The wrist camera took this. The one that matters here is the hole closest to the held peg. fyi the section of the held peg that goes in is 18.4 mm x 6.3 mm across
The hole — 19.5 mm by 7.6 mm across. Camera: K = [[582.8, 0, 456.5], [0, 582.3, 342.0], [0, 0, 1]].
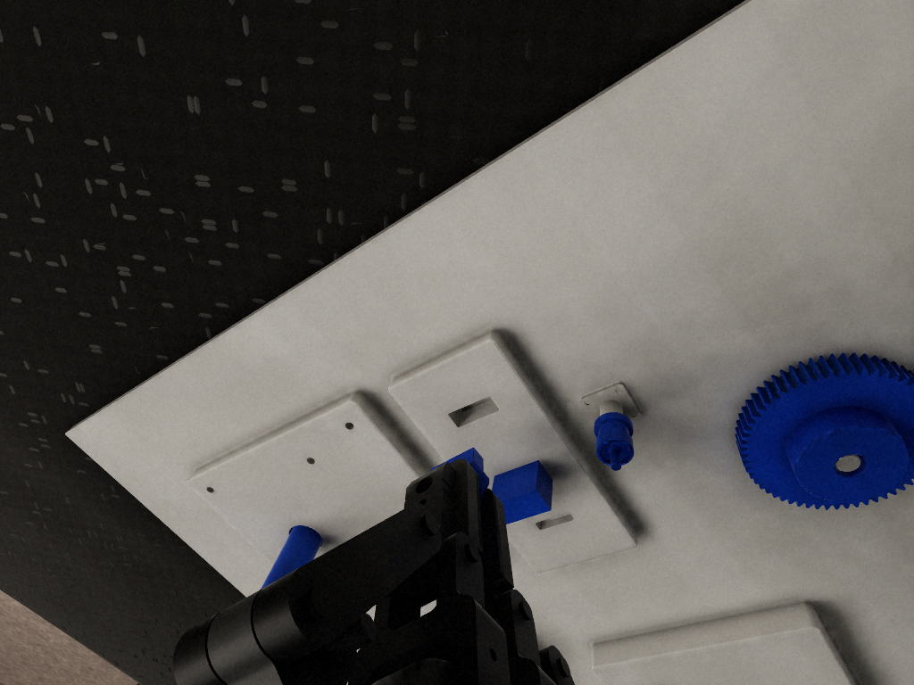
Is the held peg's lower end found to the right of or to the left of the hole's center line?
Left
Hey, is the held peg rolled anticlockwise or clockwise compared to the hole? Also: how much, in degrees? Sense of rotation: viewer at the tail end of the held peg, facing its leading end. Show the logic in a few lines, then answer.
Across its leading end, its midline runs from (435, 474) to (478, 453)
Matched to the hole, that would run from (435, 474) to (478, 453)
So it's rolled about 0°
Answer: 0°
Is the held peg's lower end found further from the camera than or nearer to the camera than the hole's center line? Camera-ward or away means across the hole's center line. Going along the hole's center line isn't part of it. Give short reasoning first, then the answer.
Leading end at (456, 464), hole at (473, 412)
Gap along the axis ≈ 24.5 mm
Pushed straight in, it lands at (468, 421)
Its miss has a component of 9.5 px further from the camera
Scale that way ≈ 2.0 px/mm
Offset = 9.5 / 2.0 = 4.8 mm
Answer: Further
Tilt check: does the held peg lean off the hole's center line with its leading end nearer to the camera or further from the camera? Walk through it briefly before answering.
If it were straight, the held peg would be seen about 44° from end-on
It's seen about 39° from end-on
Its tail end leans 44 - 39 = 5° nearer to the camera, so its leading end points further from the camera
Answer: Further
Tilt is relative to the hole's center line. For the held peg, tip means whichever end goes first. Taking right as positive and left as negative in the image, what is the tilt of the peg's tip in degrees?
-8°
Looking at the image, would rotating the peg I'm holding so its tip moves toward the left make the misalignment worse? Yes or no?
Yes
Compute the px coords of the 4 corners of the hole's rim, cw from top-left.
(447, 414), (489, 396), (499, 410), (458, 428)
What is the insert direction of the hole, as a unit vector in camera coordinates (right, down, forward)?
[0.18, -0.51, 0.84]
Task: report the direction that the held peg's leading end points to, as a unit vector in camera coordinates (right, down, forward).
[0.03, -0.46, 0.89]
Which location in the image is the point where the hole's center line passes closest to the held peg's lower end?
(462, 455)
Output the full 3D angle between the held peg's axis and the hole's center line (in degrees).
9°
